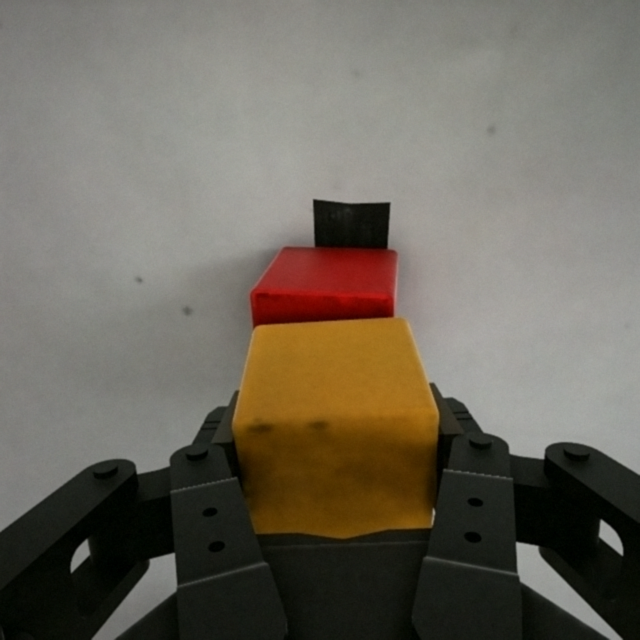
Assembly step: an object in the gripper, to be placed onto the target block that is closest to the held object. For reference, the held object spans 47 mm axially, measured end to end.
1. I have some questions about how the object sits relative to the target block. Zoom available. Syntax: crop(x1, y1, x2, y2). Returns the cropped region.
crop(170, 230, 510, 570)
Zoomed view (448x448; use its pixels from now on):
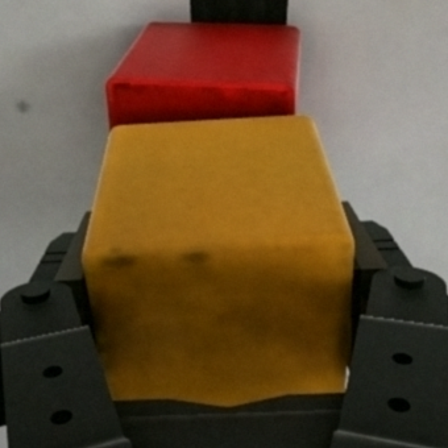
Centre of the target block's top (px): [198, 170]
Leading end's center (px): [215, 200]
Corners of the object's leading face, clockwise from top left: [110, 123], [311, 111], [308, 268], [132, 277]
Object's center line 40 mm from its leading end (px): [221, 319]
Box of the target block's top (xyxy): [102, 82, 294, 252]
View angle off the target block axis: 33°
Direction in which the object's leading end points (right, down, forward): [-0.01, -0.47, 0.88]
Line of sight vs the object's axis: 35°
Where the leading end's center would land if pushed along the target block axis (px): [218, 187]
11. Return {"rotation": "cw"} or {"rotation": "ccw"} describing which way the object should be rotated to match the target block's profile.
{"rotation": "cw"}
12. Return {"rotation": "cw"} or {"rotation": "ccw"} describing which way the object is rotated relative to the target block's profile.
{"rotation": "ccw"}
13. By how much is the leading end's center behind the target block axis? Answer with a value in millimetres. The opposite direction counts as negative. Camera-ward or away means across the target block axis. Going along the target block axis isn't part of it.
3
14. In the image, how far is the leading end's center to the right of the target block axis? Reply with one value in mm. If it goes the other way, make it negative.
6
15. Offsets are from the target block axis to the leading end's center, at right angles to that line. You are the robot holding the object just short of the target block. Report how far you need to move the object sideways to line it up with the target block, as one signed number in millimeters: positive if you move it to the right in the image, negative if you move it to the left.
-6 mm
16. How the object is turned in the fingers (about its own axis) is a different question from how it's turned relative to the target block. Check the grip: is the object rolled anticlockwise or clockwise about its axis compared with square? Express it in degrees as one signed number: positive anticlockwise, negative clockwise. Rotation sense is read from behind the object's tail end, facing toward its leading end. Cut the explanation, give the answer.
1
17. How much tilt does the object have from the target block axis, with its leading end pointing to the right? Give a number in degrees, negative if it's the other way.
-10
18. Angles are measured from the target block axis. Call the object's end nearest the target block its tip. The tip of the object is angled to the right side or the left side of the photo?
It is angled to the left side.
